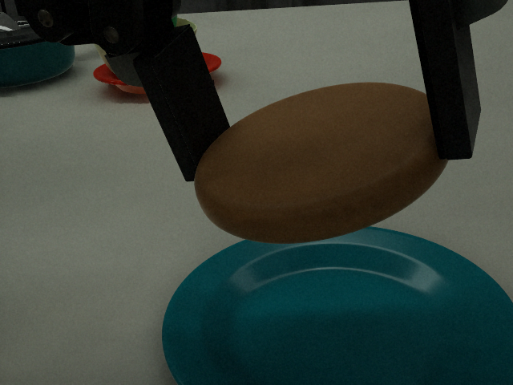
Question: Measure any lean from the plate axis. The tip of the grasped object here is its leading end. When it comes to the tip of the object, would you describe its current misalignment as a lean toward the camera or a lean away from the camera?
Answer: Away
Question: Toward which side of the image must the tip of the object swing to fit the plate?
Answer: Left
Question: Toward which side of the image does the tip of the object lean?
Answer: Right
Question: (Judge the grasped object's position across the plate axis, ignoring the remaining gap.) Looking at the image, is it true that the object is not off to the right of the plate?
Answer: Yes
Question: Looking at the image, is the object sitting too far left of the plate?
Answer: Yes
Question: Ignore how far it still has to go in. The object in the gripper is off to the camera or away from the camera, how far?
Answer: Away from the camera, 2.7 mm.
